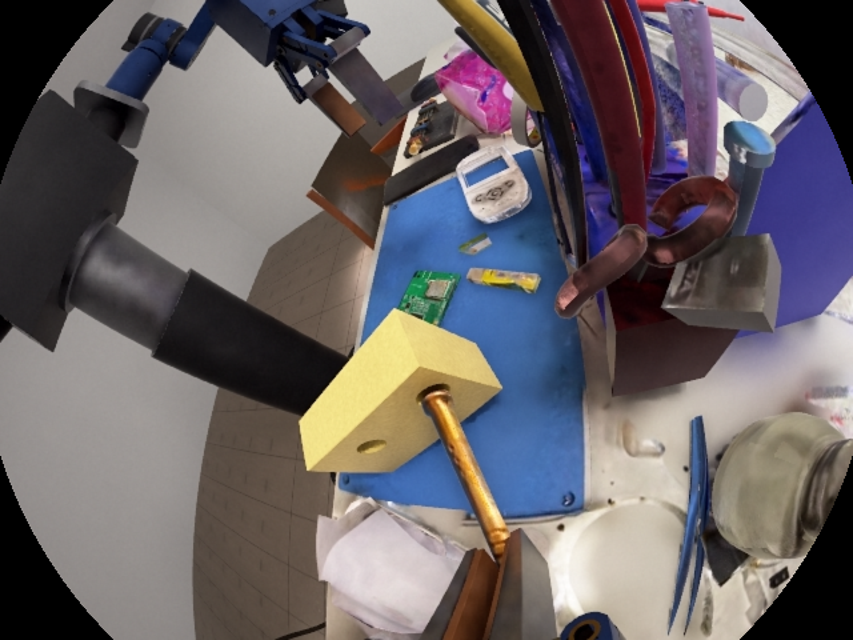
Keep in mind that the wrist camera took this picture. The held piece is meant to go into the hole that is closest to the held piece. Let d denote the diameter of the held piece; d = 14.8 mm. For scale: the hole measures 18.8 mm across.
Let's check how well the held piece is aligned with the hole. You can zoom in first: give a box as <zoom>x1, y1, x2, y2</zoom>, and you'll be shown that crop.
<zoom>360, 350, 510, 500</zoom>
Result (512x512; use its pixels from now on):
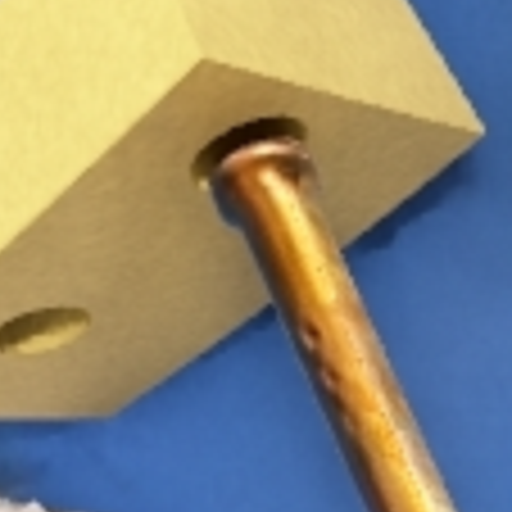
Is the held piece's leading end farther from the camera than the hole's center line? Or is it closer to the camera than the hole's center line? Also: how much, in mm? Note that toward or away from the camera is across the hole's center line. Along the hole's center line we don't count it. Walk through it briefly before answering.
Leading end at (255, 162), hole at (249, 154)
Gap along the axis ≈ 5.4 mm
Pushed straight in, it lands at (242, 132)
Its miss has a component of 22.9 px closer to the camera
Scale that way ≈ 3.27 px/mm
Offset = 22.9 / 3.27 = 7.0 mm
So: 7.0 mm closer
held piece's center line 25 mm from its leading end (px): (322, 315)
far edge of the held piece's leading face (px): (266, 185)
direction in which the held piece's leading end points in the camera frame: [-0.33, -0.65, 0.68]
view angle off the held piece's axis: 61°
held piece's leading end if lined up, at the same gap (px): (262, 184)
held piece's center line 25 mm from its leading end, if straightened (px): (325, 316)
